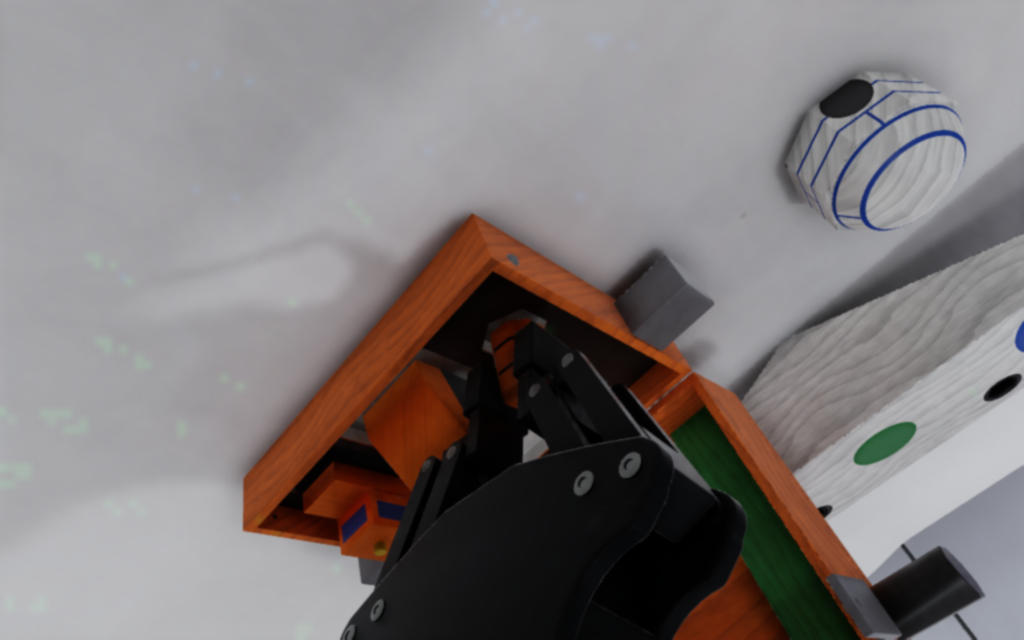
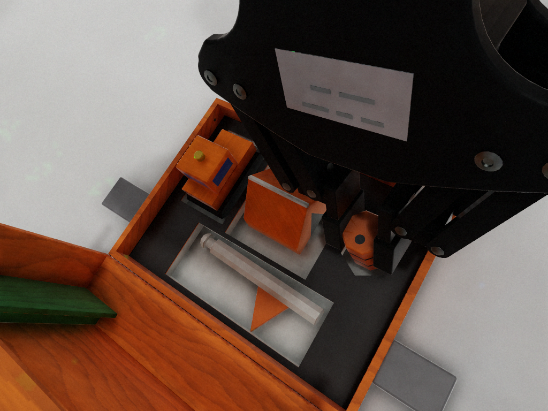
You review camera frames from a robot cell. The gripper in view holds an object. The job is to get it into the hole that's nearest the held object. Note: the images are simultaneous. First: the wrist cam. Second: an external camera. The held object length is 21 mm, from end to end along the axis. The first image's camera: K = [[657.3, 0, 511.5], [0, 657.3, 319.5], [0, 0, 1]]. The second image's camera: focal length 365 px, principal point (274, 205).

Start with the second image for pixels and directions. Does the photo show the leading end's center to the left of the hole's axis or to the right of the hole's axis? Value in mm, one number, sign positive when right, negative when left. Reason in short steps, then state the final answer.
Leading end at (372, 250), hole at (367, 252)
Gap along the axis ≈ 1.6 mm
Pushed straight in, it lands at (372, 251)
Its miss has a component of 4.7 px right
Scale that way ≈ 2.63 px/mm
Offset = 4.7 / 2.63 = 1.8 mm
So: 1.8
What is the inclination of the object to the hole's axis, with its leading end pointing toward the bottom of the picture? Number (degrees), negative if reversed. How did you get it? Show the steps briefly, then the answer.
Leading end at (372, 250)
20 mm back along its center line: (364, 232)
If it were straight, that would be at (372, 236)
The difference has a component of 4.5 px toward the top of the picture
At about 2.85 px/mm, that's 4.5 / 2.85 = 1.6 mm
Its rear end leans asin(1.6 / 20) = 5° that way, so its leading end points toward the bottom of the picture
So: 5
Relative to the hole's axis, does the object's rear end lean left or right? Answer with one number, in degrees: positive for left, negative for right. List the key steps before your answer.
Leading end at (372, 250)
20 mm back along its center line: (364, 232)
If it were straight, that would be at (372, 236)
The difference has a component of 7.4 px left
At about 3.04 px/mm, that's 7.4 / 3.04 = 2.4 mm
Its rear end leans asin(2.4 / 20) = 7° that way, so its leading end points right
So: 7
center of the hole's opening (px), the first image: (514, 336)
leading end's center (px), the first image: (516, 335)
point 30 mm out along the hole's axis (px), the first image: (547, 415)
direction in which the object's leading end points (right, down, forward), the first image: [-0.18, -0.75, 0.64]
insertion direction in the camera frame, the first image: [-0.28, -0.66, 0.70]
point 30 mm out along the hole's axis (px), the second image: (366, 230)
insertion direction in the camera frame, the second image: [0.24, 0.35, 0.91]
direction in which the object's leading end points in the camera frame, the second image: [0.36, 0.41, 0.84]
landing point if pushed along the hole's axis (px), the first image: (515, 331)
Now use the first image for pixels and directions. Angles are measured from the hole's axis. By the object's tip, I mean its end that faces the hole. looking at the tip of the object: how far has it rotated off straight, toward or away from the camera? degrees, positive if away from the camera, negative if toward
-4°
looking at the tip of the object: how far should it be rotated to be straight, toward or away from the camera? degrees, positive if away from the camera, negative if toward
+4°
